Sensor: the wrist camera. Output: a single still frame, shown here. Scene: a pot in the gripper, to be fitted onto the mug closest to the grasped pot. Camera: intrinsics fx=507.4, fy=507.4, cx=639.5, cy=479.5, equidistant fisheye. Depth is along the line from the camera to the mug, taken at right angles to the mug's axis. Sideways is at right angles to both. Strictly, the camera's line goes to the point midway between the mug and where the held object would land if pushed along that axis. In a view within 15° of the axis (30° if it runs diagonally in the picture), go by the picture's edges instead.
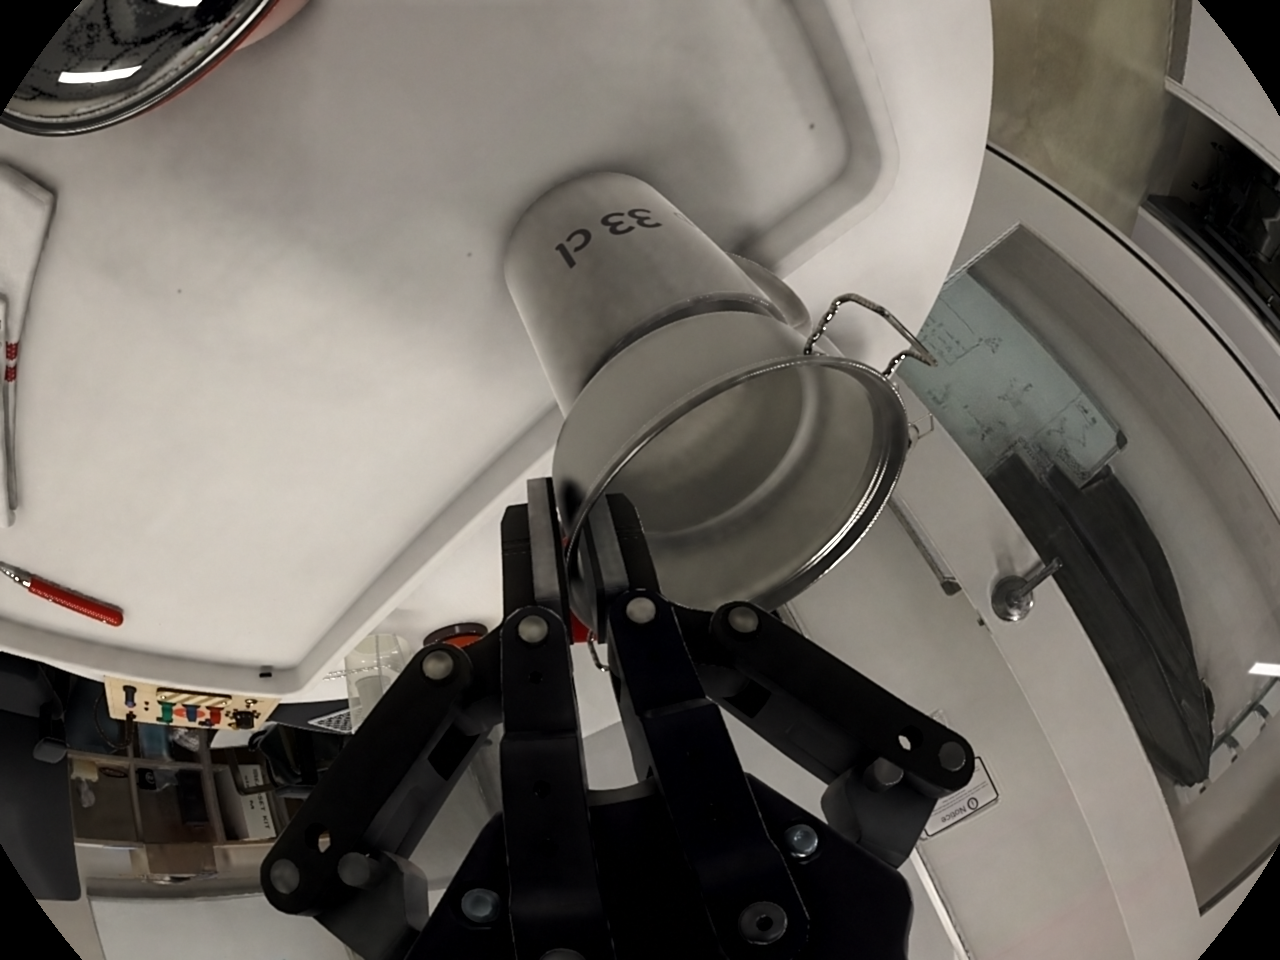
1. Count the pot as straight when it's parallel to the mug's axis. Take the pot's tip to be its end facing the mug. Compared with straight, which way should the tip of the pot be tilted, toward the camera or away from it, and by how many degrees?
Toward the camera, 12°
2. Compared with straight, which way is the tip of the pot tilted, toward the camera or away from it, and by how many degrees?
Away from the camera, 12°
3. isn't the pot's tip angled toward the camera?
no
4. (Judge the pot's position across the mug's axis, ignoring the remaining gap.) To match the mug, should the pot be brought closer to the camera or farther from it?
Farther
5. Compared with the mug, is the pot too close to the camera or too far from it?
Too close
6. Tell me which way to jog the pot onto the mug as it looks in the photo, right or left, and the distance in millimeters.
Right, 6.6 millimeters
